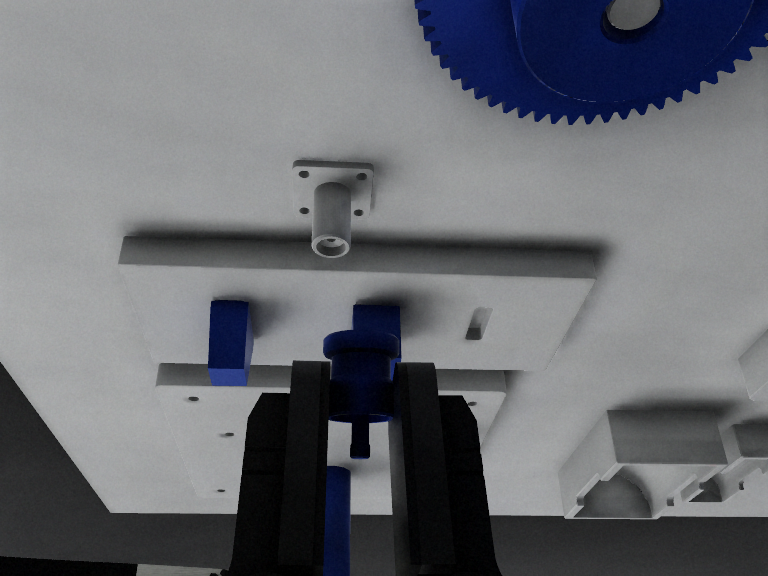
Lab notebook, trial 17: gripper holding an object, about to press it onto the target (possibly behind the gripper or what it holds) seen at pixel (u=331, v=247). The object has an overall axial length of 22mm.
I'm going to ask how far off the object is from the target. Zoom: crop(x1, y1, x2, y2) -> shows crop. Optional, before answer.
crop(130, 160, 540, 570)
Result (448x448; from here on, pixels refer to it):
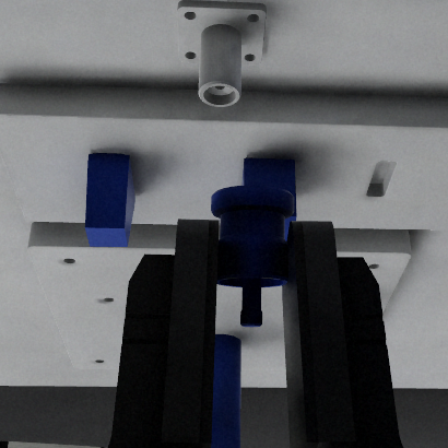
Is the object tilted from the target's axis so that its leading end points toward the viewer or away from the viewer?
toward
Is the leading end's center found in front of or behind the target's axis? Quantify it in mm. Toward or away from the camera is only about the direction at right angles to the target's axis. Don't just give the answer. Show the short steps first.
Leading end at (252, 195), target at (219, 95)
Gap along the axis ≈ 24.0 mm
Pushed straight on, it lands at (252, 85)
Its miss has a component of 10.4 px toward the viewer
Scale that way ≈ 3.11 px/mm
Offset = 10.4 / 3.11 = 3.3 mm
=> in front, 3.3 mm
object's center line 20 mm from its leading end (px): (251, 311)
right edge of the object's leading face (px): (294, 195)
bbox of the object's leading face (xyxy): [211, 184, 294, 204]
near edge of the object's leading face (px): (253, 184)
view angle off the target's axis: 54°
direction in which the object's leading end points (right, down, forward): [0.00, -0.95, 0.31]
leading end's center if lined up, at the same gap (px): (217, 204)
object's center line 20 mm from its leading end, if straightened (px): (252, 303)
